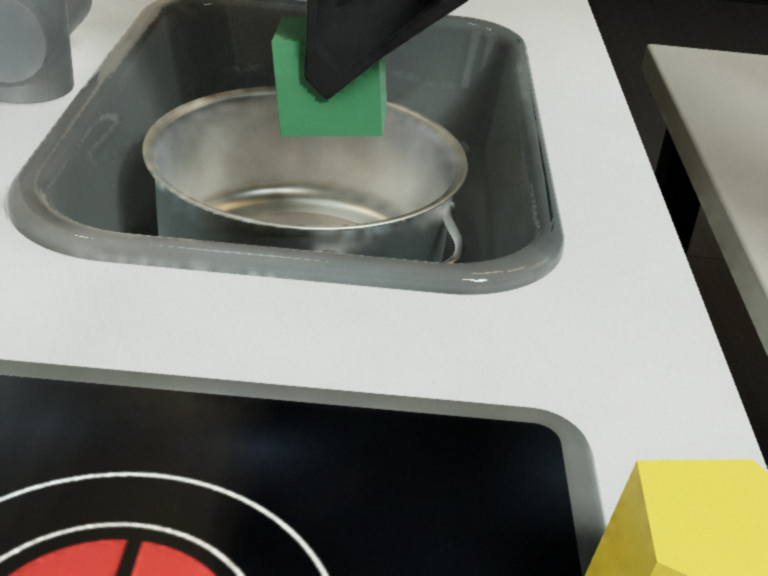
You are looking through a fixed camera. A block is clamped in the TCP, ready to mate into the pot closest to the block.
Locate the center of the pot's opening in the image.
[307, 147]

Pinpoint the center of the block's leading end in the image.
[335, 121]

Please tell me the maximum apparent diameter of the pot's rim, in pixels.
309 px

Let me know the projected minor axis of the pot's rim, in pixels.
135 px

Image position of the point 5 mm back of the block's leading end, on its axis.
[334, 109]

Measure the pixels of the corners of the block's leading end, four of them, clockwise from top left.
[290, 107], [387, 107], [382, 136], [280, 136]

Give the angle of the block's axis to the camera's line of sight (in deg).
66°

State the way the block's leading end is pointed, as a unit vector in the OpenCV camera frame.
[0.04, 0.83, 0.55]

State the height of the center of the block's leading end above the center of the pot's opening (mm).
6.8 mm

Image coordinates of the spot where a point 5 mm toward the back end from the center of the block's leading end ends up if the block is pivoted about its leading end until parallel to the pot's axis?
[335, 109]

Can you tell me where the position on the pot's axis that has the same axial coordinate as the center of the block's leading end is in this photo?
[308, 131]

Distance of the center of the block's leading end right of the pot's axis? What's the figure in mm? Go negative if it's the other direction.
+9.8

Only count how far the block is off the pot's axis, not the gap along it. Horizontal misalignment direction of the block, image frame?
right

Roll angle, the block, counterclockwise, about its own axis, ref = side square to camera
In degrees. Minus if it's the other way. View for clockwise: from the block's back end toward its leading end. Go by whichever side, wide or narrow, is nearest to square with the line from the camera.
-8

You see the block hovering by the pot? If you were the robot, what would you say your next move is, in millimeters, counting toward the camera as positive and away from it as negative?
+10.5 mm
